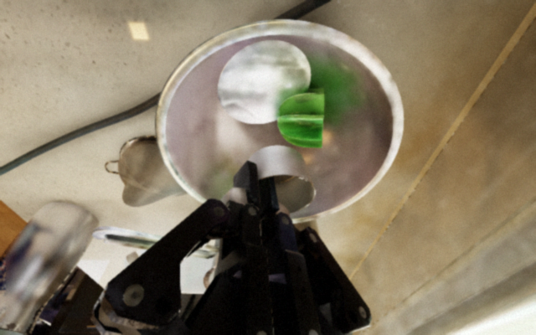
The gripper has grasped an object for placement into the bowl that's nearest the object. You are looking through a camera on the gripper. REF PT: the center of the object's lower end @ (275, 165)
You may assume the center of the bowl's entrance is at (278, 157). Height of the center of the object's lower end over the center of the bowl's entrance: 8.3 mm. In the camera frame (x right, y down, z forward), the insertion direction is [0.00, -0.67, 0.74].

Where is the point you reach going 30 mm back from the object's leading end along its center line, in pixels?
(278, 195)

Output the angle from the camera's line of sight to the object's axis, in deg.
49 deg

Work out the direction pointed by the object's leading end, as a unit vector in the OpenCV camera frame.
[-0.05, -0.76, 0.65]

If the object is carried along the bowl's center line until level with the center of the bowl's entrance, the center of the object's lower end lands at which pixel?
(275, 158)

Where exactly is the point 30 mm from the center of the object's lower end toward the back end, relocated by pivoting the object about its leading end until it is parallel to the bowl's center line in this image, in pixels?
(276, 192)

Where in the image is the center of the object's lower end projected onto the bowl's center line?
(278, 164)

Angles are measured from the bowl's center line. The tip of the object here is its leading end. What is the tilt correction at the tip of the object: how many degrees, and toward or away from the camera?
7° away from the camera

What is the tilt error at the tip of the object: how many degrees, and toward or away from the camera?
7° toward the camera

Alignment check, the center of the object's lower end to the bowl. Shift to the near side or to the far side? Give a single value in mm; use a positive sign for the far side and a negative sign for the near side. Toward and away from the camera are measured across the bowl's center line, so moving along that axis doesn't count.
-0.4

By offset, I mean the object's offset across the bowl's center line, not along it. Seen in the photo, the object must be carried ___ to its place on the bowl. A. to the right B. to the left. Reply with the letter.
A

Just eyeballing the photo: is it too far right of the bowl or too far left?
It's too far left.
